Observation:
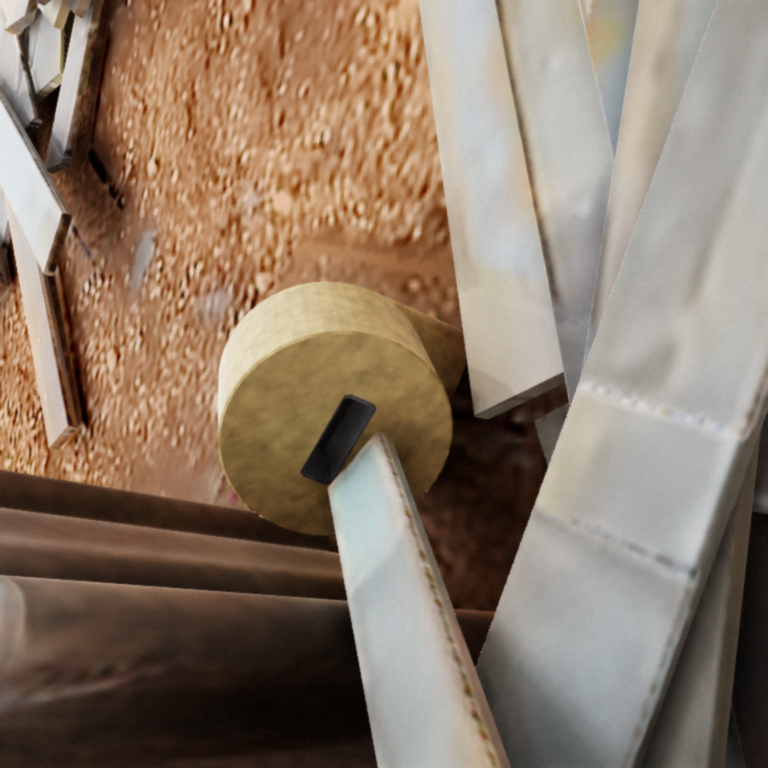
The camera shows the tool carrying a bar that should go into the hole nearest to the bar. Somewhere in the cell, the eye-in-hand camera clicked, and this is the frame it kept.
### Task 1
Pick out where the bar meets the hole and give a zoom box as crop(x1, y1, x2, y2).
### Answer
crop(210, 350, 520, 660)
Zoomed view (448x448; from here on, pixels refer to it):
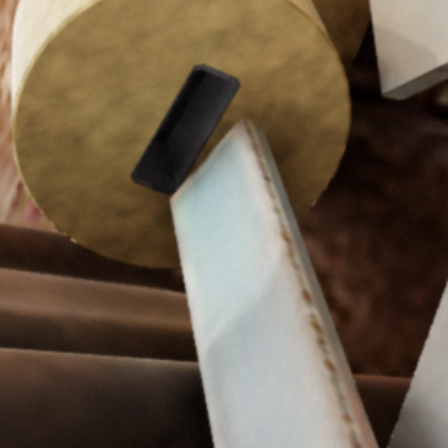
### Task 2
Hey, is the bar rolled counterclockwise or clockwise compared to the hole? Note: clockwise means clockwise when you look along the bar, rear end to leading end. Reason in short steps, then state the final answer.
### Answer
Across its leading end, its midline runs from (178,209) to (254,123)
Matched to the hole, that would run from (189,215) to (244,117)
So it's rolled about 12° clockwise
=> clockwise
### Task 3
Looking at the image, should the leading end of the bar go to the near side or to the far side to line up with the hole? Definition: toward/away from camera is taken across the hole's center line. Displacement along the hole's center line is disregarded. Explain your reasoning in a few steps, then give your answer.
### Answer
Leading end at (216,167), hole at (185,131)
Gap along the axis ≈ 4.3 mm
Pushed straight in, it lands at (212,153)
Its miss has a component of 28.5 px to the far side
Scale that way ≈ 5.08 px/mm
Offset = 28.5 / 5.08 = 5.6 mm
=> near side
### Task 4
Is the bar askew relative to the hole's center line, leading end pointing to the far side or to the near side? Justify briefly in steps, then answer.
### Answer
If it were straight, the bar would be seen about 33° from end-on
It's seen about 28° from end-on
Its rear end leans 33 - 28 = 5° to the near side, so its leading end points to the far side
=> far side
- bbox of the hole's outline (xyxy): [132, 66, 238, 192]
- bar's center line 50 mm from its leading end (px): (263,343)
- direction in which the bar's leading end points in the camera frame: [-0.15, -0.37, 0.92]
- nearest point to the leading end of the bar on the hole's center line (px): (188,144)
